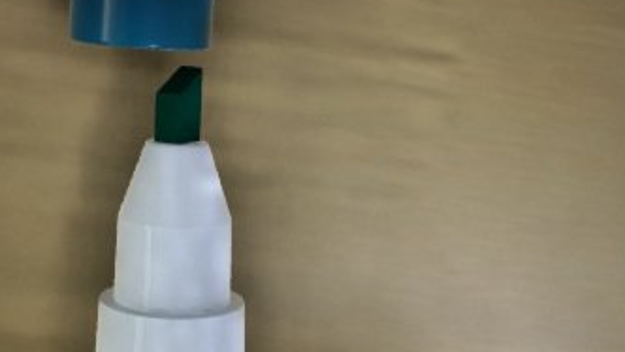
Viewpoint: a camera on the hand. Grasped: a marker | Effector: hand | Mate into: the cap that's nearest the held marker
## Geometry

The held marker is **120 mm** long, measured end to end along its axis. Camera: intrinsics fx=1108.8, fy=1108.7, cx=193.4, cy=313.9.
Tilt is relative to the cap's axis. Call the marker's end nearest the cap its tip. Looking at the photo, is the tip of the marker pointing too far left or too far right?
It's pointing too far left.
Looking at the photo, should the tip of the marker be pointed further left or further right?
It should be pointed further right.
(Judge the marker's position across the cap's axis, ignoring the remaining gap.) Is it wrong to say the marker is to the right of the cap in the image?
No
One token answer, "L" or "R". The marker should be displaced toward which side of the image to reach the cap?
L
